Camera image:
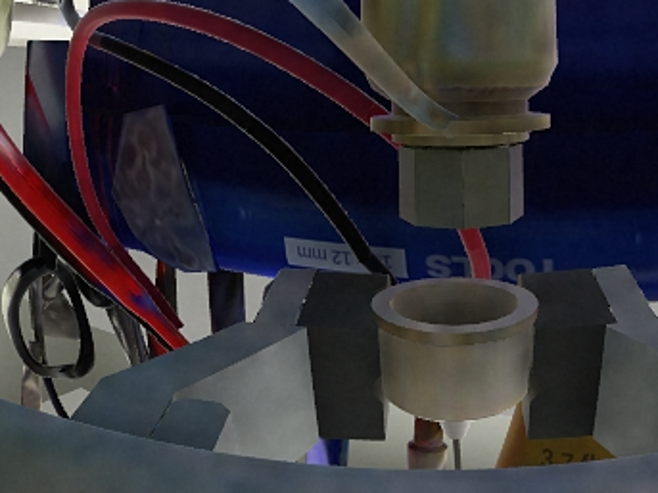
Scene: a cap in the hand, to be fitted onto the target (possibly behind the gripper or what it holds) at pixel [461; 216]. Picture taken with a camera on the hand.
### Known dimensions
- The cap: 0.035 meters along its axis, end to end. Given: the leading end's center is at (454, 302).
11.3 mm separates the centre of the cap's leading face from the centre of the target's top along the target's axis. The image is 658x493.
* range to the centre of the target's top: 7.6 cm
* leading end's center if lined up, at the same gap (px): (463, 309)
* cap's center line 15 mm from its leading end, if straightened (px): (456, 409)
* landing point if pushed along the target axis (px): (453, 212)
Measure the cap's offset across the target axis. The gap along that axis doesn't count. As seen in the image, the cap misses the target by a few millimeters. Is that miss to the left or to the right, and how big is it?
To the left, 1 mm
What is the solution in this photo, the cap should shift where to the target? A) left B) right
B
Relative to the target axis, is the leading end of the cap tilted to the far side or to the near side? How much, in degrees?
2° to the near side
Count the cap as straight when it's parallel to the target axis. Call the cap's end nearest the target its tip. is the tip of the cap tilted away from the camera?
no
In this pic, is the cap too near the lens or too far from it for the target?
Too far
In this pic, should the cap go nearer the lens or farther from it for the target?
Nearer
